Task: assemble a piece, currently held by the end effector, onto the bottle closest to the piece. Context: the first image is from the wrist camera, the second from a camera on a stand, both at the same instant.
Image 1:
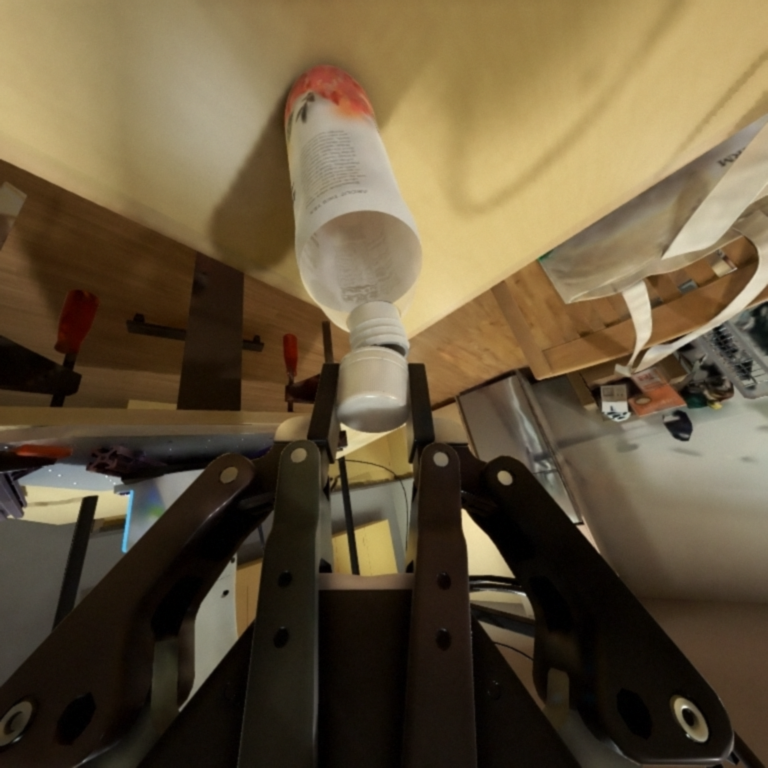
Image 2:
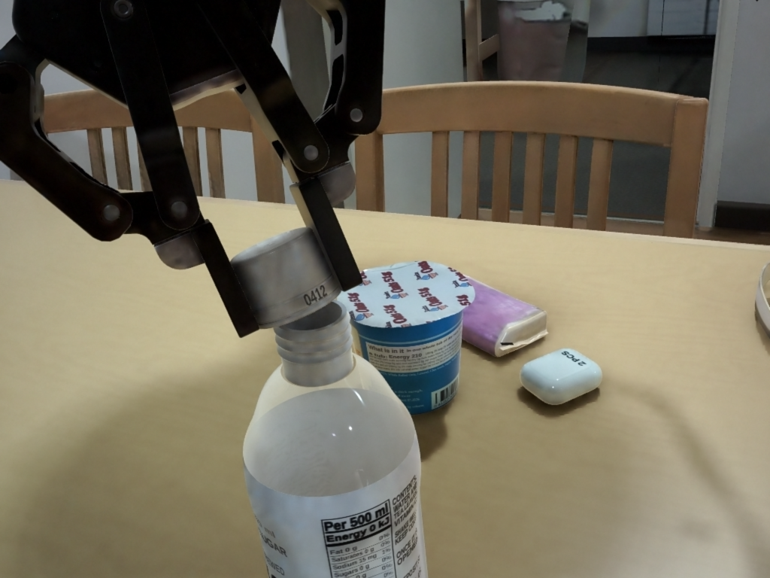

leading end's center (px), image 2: (297, 307)

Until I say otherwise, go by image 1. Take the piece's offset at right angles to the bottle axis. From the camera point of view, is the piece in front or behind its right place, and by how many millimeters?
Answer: Behind, 2.4 mm

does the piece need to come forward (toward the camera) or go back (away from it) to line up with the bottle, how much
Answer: forward, 2.4 mm
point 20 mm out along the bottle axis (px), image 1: (391, 397)
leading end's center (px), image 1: (374, 372)
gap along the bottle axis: 5.4 mm
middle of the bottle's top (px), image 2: (310, 314)
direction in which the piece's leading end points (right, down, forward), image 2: [0.36, 0.90, 0.25]

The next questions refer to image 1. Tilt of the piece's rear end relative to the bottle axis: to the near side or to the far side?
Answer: near side

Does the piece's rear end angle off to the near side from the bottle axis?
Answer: yes
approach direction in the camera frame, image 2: [0.09, 0.89, 0.45]
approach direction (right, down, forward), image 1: [-0.20, -0.90, 0.39]

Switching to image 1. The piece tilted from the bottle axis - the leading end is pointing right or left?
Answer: right

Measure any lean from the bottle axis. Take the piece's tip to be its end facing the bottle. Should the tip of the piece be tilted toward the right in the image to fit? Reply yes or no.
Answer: no
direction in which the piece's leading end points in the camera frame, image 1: [0.00, -0.77, 0.64]
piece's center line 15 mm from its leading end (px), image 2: (280, 266)
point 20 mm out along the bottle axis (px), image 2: (302, 261)
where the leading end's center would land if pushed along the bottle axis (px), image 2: (300, 321)
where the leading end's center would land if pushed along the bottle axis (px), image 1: (372, 361)
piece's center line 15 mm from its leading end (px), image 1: (373, 399)
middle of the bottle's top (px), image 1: (382, 357)
